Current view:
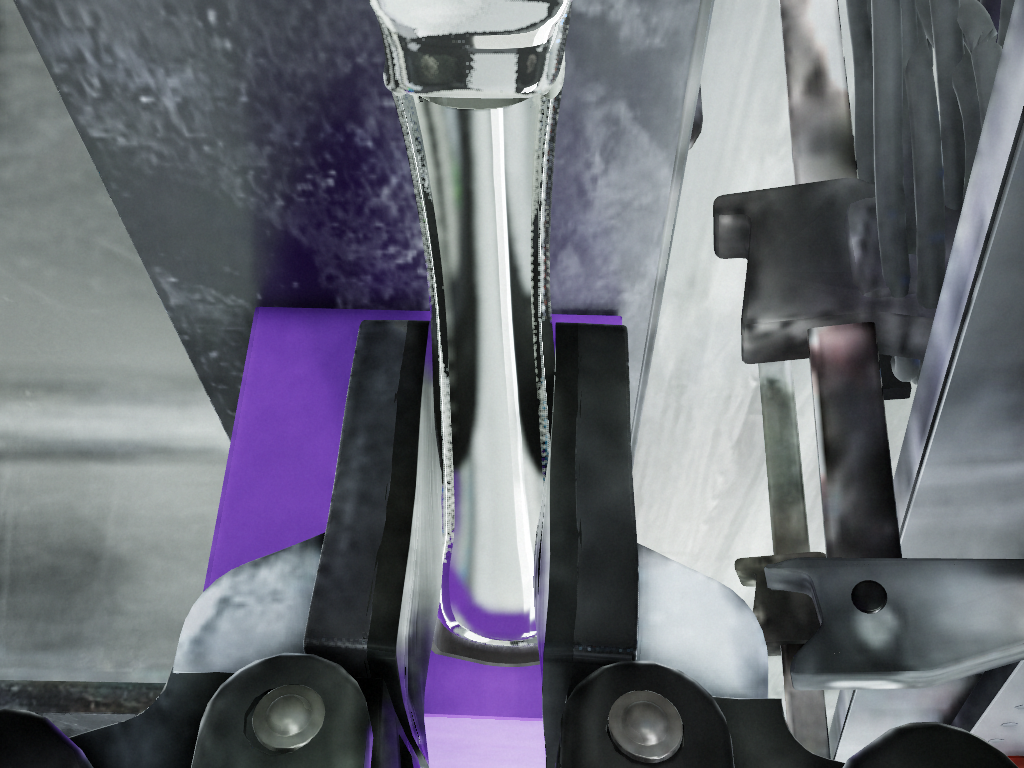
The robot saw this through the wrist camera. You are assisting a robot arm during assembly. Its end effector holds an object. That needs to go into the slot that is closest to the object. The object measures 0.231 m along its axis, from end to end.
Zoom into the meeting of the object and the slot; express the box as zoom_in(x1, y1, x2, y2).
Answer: zoom_in(350, 370, 690, 710)
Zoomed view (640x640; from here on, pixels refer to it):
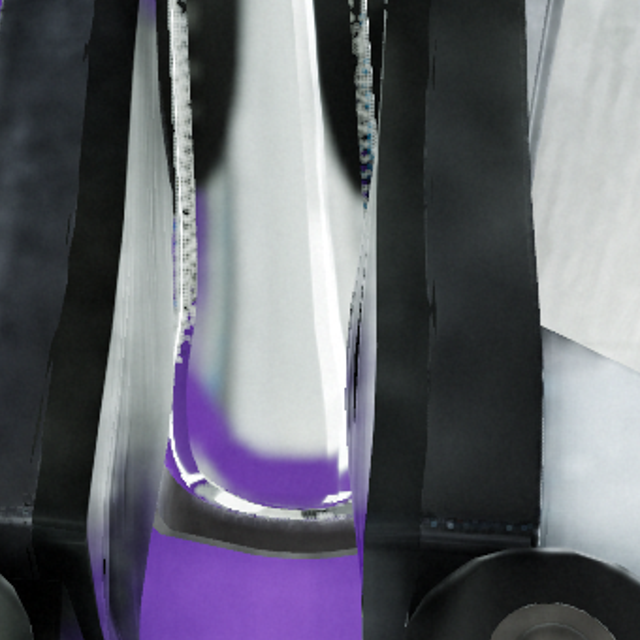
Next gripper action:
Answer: It's lined up and straight, so slide it straight in.
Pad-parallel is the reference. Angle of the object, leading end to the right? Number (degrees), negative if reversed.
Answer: -0.4
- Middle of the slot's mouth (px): (297, 483)
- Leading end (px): (297, 476)
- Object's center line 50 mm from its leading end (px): (283, 181)
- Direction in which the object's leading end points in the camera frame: [0.01, 0.52, 0.86]
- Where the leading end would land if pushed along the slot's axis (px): (298, 484)
